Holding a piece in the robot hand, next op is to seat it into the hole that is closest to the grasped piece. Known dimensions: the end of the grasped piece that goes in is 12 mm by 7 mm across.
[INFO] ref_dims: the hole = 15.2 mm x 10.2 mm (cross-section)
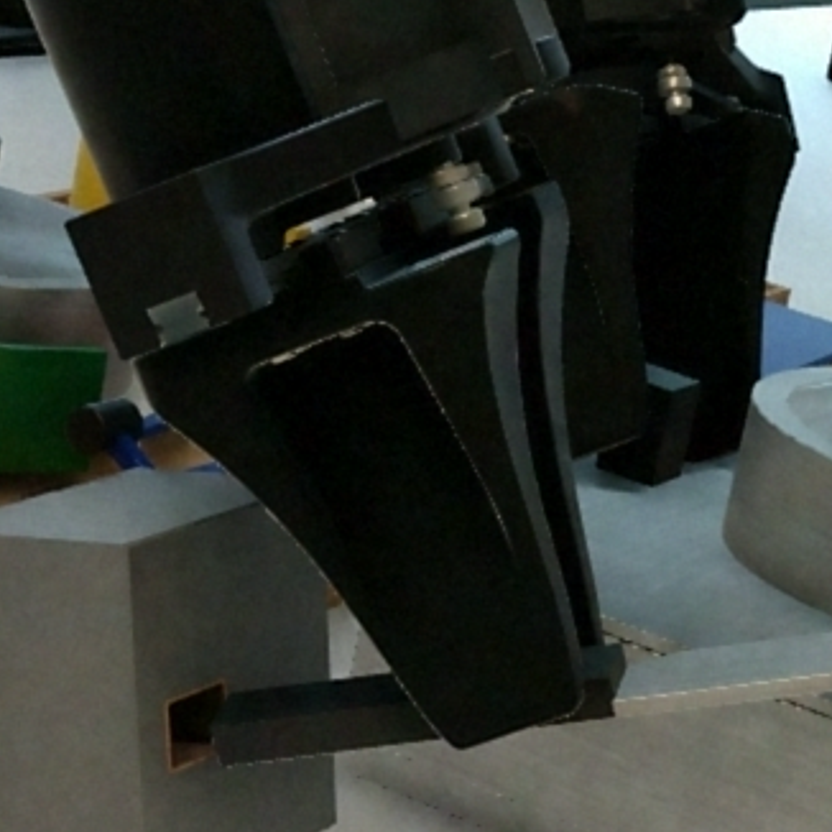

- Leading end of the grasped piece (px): [224, 729]
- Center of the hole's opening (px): [197, 725]
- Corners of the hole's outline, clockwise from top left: [168, 704], [223, 682], [226, 746], [171, 769]
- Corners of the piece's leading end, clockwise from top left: [229, 692], [240, 732], [219, 768], [208, 726]
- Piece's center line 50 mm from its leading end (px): [542, 689]
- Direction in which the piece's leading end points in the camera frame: [-0.98, 0.13, 0.18]
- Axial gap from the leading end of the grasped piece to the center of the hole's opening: 6 mm
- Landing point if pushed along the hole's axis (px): [189, 726]
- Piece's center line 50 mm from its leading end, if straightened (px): [517, 759]
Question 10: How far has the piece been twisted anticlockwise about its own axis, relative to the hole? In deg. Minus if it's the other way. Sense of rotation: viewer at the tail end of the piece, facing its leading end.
13.3
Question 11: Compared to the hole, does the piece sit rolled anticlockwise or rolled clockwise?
Anticlockwise
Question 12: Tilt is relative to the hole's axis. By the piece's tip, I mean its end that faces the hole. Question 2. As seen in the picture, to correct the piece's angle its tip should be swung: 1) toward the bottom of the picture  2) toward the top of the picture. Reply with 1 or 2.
2
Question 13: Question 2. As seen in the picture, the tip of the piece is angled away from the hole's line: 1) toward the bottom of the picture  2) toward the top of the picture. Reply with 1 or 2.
1
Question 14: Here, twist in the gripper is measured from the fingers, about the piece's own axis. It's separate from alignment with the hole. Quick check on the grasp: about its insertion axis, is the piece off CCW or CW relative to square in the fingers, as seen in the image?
CCW
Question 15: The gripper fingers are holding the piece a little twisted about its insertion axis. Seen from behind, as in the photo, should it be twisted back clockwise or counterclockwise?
Clockwise
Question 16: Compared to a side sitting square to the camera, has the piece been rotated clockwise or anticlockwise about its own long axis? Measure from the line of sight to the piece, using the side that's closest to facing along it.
Anticlockwise
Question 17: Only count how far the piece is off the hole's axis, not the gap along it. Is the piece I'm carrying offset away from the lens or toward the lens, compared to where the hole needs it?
It's offset toward the lens.
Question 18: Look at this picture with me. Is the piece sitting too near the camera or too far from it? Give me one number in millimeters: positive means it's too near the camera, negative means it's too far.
+2 mm
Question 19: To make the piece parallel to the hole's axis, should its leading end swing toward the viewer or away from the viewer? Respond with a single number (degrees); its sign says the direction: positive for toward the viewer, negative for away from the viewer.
-11.8
